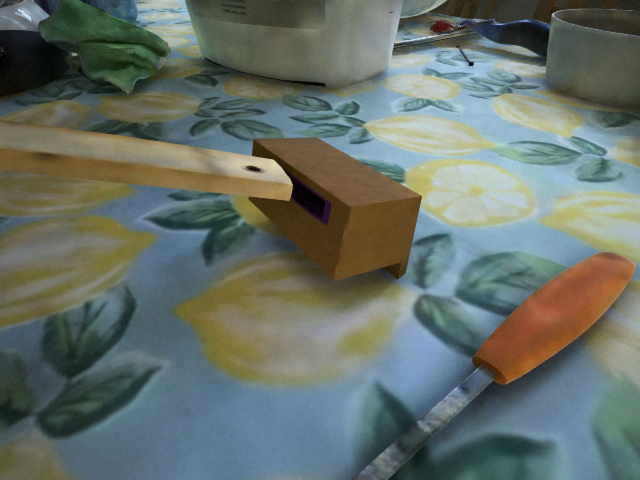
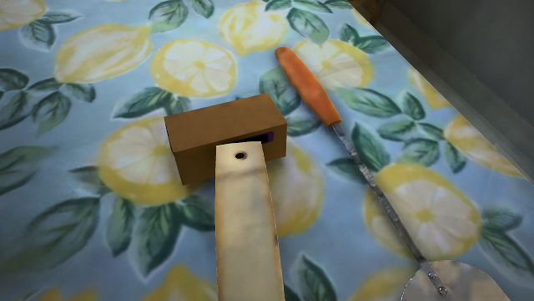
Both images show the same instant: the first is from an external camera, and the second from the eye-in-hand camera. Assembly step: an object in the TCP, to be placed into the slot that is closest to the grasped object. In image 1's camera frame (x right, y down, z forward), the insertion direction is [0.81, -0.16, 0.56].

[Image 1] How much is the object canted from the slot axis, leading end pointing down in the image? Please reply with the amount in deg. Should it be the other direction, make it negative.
+12.2
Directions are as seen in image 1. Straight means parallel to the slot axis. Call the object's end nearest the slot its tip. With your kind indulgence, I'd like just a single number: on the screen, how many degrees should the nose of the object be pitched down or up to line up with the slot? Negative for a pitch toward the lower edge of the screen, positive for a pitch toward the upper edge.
+12.2°
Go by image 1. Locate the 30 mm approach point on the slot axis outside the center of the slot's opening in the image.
(226, 204)
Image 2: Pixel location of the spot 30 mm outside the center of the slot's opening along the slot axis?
(264, 178)
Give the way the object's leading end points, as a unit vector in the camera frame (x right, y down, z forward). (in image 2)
[-0.12, -0.60, 0.79]
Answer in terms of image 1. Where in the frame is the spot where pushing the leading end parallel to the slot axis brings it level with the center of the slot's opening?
(294, 179)
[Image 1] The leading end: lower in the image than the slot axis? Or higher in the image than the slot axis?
higher
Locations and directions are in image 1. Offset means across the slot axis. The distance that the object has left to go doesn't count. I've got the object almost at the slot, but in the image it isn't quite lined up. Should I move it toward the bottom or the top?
bottom
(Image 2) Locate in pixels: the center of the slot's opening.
(247, 143)
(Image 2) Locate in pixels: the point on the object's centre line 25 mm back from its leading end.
(240, 174)
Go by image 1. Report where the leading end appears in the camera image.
(284, 180)
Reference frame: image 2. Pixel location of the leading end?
(238, 146)
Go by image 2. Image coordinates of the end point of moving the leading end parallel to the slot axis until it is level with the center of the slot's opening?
(235, 141)
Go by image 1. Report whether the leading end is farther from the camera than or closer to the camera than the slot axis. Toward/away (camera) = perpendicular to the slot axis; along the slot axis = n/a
farther
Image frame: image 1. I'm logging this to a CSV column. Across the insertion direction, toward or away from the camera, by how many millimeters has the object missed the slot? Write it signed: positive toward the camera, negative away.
-4.4
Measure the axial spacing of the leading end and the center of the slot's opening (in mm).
4.2
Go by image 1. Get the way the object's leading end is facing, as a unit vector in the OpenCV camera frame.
[0.90, 0.06, 0.44]
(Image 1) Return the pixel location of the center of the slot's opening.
(302, 195)
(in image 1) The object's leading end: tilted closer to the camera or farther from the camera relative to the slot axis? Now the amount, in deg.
9.3 degrees closer
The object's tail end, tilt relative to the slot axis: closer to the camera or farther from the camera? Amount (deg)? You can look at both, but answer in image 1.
9.3 degrees farther
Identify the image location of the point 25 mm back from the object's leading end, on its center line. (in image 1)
(217, 171)
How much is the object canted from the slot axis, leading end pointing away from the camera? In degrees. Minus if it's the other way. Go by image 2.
+10.4
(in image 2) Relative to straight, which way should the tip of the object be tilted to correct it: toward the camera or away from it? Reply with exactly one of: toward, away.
toward
